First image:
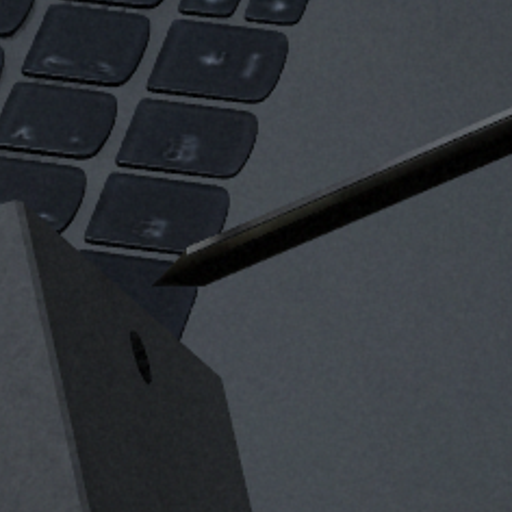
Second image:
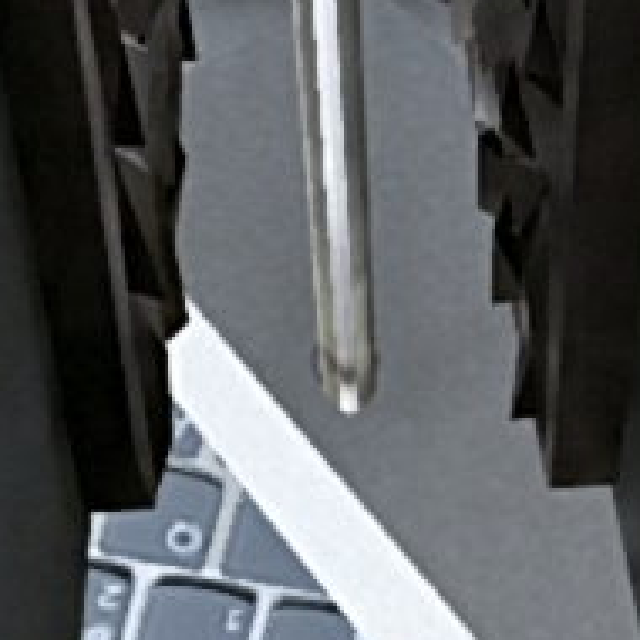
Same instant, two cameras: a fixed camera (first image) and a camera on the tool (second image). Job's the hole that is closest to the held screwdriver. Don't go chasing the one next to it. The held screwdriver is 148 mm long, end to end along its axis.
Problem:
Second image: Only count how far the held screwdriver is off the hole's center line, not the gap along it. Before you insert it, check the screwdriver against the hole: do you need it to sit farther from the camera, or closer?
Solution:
Farther
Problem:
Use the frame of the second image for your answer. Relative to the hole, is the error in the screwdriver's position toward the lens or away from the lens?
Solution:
Toward the lens
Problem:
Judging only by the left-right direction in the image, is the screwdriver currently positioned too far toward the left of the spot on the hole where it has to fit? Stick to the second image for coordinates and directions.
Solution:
No
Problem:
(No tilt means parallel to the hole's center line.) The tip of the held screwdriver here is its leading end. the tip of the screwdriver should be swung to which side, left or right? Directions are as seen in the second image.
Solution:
left
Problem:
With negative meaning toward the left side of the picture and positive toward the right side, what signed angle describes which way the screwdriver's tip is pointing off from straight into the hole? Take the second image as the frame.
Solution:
+4°
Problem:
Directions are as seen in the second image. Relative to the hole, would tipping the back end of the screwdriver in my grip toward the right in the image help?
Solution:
Yes
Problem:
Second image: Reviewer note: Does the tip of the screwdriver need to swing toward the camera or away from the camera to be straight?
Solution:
The tip needs to swing 5° toward the camera.
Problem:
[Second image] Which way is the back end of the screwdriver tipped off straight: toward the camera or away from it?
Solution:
The back end is tipped toward the camera.
